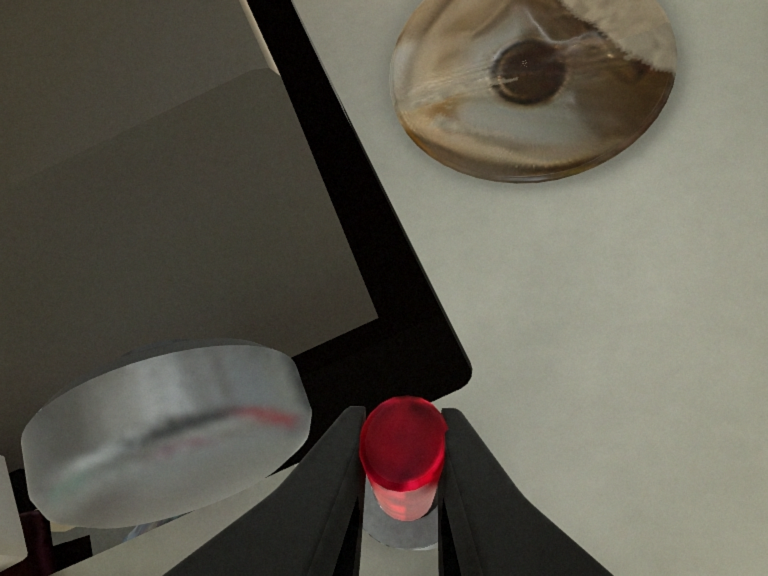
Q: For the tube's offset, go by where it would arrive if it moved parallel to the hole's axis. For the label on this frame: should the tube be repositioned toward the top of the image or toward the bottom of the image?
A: Top

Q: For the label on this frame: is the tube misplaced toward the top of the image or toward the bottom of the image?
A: Bottom

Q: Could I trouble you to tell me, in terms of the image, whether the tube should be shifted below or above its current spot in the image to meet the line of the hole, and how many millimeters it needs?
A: Above, 3.0 mm

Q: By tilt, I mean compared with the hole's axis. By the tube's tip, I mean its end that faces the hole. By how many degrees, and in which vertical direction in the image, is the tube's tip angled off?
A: 2° down

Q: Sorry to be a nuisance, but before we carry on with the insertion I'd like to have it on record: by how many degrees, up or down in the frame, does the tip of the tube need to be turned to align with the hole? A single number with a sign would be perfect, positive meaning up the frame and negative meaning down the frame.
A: +2°

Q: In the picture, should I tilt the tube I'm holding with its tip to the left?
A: No

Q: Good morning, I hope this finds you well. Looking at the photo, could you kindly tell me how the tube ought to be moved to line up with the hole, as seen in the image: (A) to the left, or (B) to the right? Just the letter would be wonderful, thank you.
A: A
